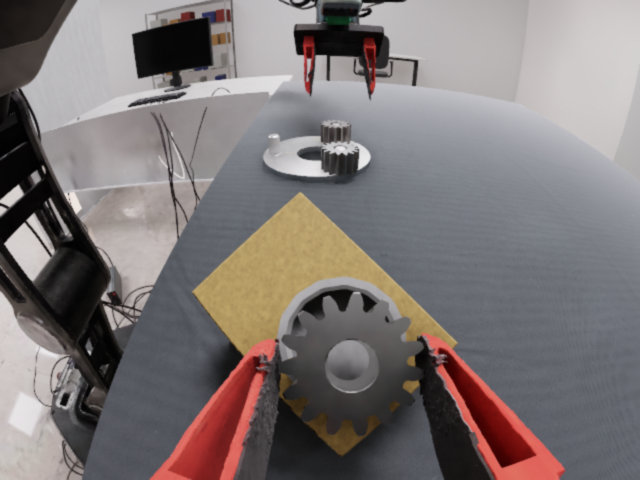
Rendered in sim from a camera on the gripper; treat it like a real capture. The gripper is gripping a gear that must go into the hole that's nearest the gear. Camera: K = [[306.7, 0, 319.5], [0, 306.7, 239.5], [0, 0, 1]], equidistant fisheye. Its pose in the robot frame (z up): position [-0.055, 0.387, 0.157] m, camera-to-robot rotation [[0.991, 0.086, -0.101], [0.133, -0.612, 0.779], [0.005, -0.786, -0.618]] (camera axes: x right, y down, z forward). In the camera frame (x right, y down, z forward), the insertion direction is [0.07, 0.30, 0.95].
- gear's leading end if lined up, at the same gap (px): [341, 341]
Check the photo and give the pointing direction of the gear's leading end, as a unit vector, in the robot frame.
[-0.02, 0.55, -0.84]
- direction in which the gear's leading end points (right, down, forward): [0.05, 0.32, 0.95]
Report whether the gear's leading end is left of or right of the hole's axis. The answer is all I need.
right
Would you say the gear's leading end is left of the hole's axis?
no
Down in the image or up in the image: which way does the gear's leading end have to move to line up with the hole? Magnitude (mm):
up, 7 mm
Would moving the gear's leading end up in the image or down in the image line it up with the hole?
up
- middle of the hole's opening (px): [341, 341]
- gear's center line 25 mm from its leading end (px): [351, 365]
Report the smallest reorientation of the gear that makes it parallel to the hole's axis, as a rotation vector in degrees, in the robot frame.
[2, -1, -1]
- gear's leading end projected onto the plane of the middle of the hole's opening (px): [347, 358]
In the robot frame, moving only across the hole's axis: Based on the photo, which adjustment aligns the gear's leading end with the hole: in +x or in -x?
-x
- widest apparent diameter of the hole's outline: 113 px
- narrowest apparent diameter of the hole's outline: 110 px
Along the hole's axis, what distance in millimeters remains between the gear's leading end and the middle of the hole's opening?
Unclear when looking along the axis: about 6 to 19 mm. A look from the side would help.
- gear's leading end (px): [348, 360]
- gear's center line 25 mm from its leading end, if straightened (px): [349, 367]
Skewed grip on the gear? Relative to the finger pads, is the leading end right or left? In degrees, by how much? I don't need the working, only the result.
0 deg
